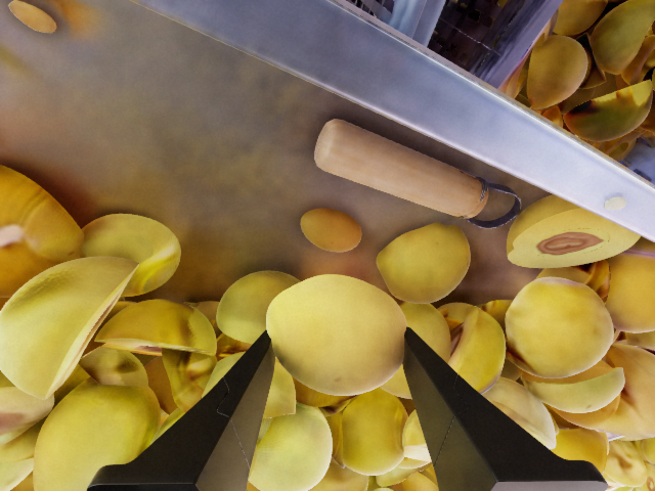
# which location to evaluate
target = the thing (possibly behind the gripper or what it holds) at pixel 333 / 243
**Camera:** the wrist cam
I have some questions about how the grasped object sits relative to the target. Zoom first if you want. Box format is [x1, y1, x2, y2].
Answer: [240, 220, 460, 440]
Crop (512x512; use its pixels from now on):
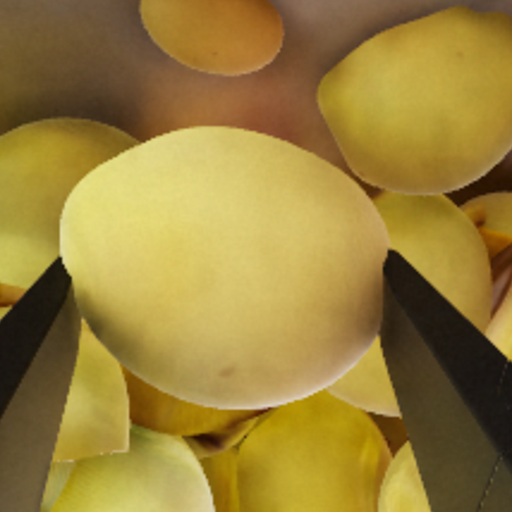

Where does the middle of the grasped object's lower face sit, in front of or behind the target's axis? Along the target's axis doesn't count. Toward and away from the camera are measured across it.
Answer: Behind

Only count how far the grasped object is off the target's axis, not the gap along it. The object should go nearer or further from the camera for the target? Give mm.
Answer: Nearer, 4 mm.

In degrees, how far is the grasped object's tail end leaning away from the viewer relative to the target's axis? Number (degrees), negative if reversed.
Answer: -14.7

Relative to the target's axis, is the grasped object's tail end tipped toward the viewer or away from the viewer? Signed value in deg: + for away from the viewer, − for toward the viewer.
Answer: -14.7

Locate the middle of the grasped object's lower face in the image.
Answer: (227, 252)

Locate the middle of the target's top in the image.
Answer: (217, 55)

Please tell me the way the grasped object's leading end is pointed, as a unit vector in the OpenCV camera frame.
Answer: [-0.03, -0.51, 0.86]

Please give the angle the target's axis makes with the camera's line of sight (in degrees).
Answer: 45.4 degrees

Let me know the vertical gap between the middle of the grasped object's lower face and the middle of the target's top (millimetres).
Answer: 53 mm

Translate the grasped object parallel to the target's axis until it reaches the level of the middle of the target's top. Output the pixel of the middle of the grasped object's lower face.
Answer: (200, 68)

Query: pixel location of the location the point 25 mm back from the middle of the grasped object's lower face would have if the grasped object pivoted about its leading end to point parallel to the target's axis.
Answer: (245, 373)

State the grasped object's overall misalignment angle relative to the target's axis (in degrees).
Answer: 15.0 degrees
